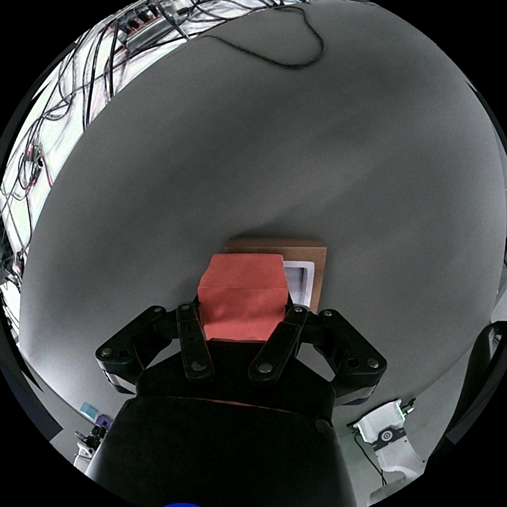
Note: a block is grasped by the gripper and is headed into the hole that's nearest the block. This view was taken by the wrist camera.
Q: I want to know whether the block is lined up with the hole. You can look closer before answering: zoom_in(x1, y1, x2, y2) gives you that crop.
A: zoom_in(150, 140, 370, 360)
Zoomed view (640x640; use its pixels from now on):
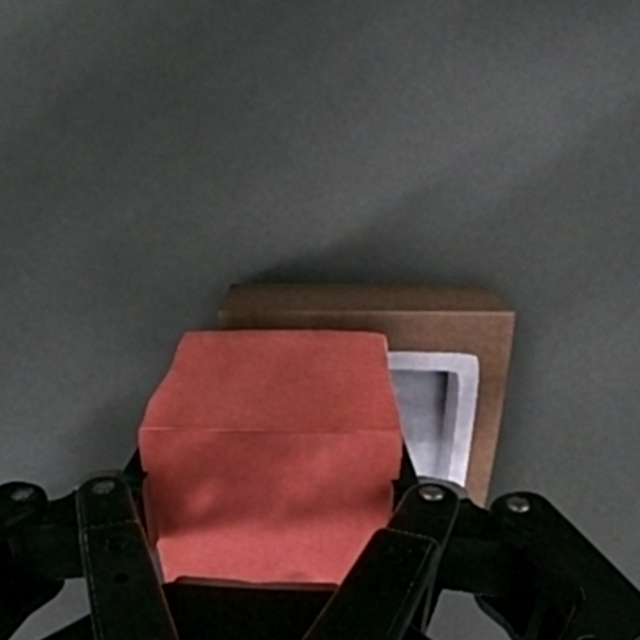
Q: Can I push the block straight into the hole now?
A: No. Swing the block's rear end 2.4 degrees toward the camera, pivoting on its leading end. Move the block 25.2 mm right and 19.7 mm away from the camera. Then slide it straight in.
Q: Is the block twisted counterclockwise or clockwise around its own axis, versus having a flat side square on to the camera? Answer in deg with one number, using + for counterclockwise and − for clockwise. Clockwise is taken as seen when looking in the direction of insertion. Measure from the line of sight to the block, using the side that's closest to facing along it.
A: +3.9
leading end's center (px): (286, 414)
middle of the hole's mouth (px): (363, 449)
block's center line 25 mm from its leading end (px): (283, 456)
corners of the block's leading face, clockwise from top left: (182, 328), (390, 330), (378, 487), (197, 485)
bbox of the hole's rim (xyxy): [268, 368, 463, 518]
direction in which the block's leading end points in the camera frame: [0.01, -0.36, 0.93]
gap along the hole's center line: 5.8 mm
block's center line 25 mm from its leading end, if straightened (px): (284, 453)
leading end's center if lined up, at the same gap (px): (364, 458)
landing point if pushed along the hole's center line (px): (286, 407)
